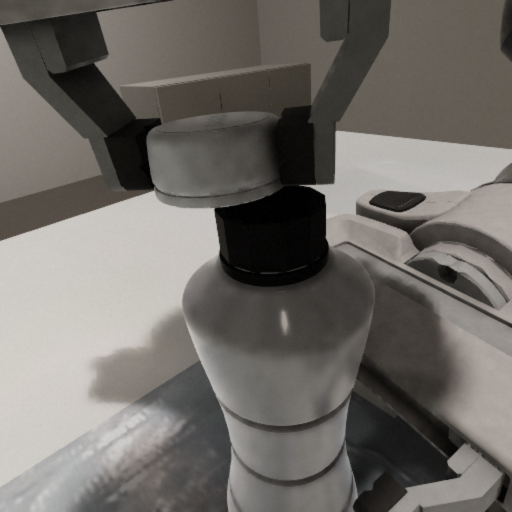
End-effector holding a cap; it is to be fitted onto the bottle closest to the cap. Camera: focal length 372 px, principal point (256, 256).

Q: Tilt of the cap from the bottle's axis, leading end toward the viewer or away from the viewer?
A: Toward
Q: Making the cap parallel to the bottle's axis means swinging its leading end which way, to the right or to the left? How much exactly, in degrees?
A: Left, 1°
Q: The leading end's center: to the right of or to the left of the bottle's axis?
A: Left
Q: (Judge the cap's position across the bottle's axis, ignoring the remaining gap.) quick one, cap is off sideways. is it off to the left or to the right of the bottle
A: to the left
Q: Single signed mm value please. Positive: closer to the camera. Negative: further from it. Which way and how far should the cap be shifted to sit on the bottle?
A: 3
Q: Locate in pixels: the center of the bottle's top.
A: (270, 202)
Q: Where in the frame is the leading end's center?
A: (222, 185)
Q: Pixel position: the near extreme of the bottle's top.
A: (275, 225)
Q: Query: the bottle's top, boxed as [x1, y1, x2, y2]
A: [214, 183, 325, 225]
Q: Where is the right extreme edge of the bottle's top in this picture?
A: (325, 196)
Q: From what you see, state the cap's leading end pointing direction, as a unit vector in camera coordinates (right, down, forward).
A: [0.10, 0.88, 0.46]
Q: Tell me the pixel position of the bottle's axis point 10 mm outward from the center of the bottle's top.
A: (267, 170)
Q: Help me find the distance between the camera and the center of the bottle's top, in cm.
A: 11.6 cm
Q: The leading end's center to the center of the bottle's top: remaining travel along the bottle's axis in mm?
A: 6 mm
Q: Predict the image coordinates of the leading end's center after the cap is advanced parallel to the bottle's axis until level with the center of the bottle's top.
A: (225, 203)
